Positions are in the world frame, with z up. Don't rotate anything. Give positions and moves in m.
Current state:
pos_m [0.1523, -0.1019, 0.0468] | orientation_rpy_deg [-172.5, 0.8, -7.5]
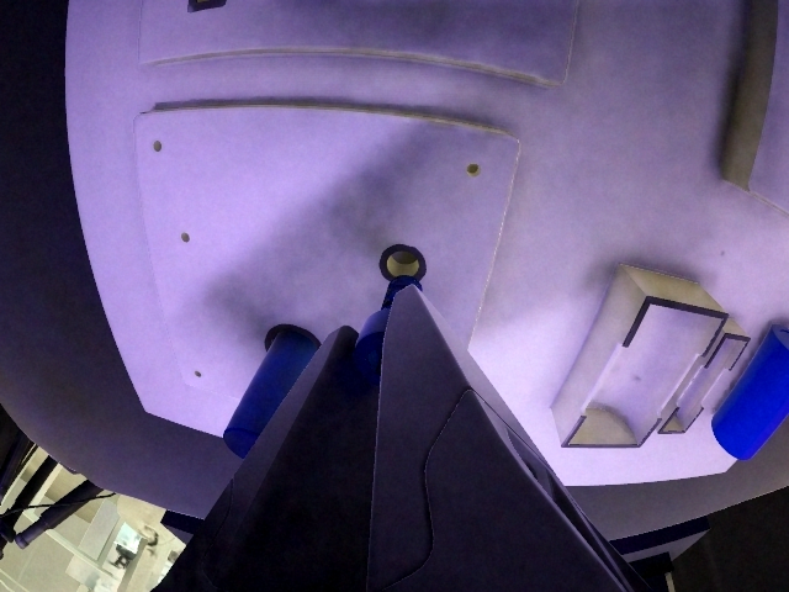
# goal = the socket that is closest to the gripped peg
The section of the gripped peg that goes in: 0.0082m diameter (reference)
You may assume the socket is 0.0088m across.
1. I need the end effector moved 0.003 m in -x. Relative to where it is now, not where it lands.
[-0.0030, 0.0000, 0.0000]
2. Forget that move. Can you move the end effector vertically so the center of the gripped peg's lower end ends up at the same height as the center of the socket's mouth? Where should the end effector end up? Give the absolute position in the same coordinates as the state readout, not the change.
[0.1523, -0.1019, 0.0334]
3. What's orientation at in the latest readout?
[-172.5, 0.8, -7.5]
